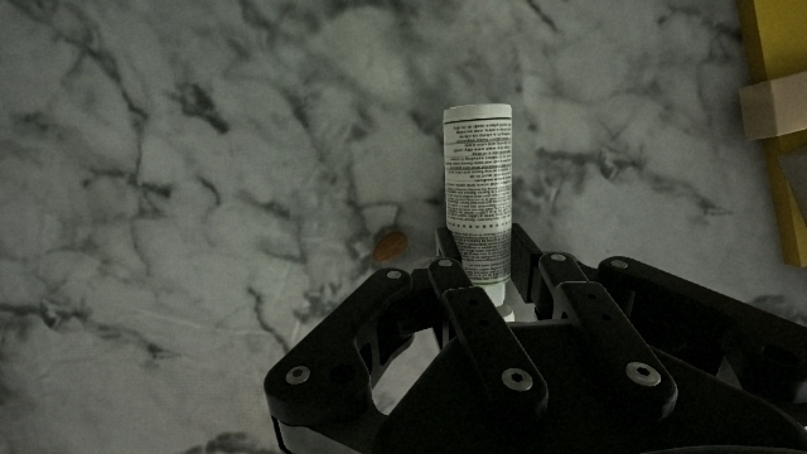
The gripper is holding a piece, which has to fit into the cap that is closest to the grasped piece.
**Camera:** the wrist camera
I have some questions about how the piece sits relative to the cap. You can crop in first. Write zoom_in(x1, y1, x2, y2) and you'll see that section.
zoom_in(390, 100, 670, 380)
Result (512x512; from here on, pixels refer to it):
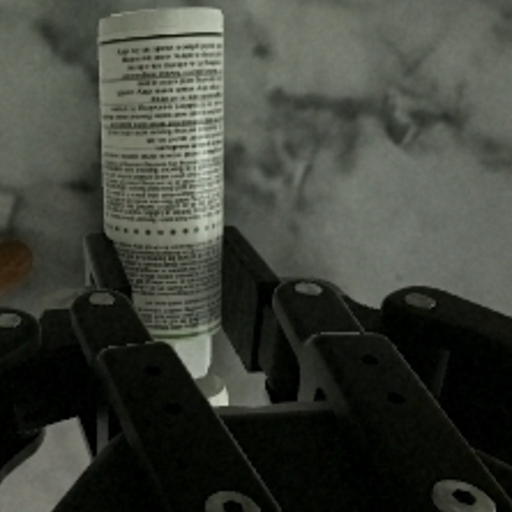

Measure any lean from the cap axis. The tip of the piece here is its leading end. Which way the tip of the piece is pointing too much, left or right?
It points too much to the left.

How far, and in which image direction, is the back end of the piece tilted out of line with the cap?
6° to the right

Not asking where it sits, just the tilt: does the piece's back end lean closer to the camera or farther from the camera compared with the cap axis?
Closer

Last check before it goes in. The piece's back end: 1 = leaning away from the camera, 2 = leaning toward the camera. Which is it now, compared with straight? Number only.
2

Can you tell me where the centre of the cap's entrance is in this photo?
(169, 386)

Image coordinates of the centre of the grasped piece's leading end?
(165, 364)

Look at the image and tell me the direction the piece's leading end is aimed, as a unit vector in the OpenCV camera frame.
[0.06, 0.97, 0.22]

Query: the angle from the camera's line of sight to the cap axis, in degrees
71

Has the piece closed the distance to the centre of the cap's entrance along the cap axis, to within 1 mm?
No

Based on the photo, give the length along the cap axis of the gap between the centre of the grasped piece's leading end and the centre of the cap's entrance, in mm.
6.3

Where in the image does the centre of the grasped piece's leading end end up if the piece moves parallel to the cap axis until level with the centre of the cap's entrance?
(168, 387)

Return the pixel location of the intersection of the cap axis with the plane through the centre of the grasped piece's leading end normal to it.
(166, 363)
